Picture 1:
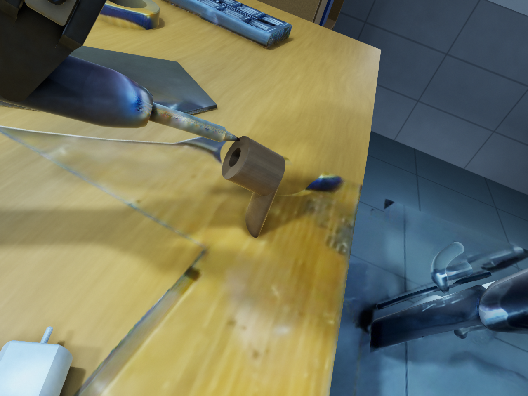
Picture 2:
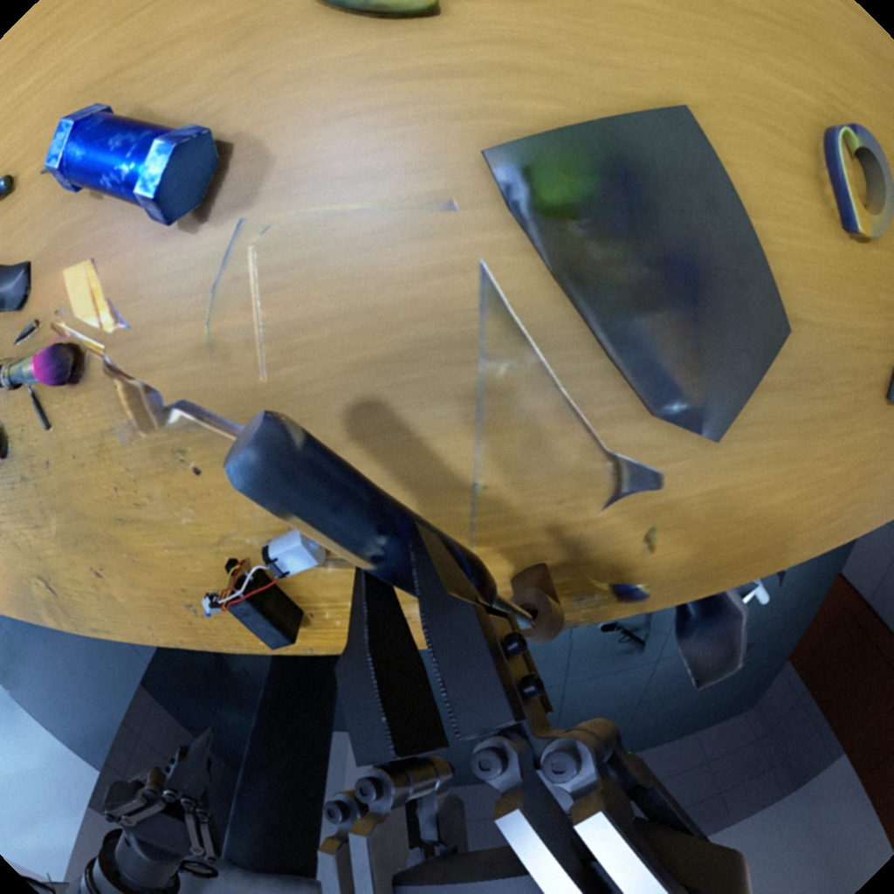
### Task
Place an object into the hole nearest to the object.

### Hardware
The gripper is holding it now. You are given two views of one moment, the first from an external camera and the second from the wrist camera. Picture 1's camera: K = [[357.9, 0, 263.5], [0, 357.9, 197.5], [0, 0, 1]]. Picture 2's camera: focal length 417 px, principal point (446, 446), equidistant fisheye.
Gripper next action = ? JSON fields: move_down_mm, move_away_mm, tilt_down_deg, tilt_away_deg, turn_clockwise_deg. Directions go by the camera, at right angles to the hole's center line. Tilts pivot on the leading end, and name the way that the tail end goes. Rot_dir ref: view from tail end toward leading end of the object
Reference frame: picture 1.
{"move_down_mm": 8.0, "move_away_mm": 2.5, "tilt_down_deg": -12, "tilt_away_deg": 1, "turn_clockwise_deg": 0}
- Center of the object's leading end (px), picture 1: (240, 140)
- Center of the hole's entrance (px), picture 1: (234, 157)
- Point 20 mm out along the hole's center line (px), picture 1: (196, 137)
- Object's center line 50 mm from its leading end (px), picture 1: (122, 106)
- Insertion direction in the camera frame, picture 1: [0.78, 0.36, 0.51]
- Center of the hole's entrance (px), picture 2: (527, 612)
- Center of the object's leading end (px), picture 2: (535, 626)
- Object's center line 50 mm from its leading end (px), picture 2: (462, 585)
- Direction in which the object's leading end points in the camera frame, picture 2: [0.62, 0.57, 0.54]
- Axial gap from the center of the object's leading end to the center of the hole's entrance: 2.4 mm
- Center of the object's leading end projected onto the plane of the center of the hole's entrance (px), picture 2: (536, 627)
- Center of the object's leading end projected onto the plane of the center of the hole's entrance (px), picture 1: (244, 142)

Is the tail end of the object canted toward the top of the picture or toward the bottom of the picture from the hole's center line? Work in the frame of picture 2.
Up

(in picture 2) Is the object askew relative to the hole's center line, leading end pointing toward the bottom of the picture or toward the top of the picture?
Down
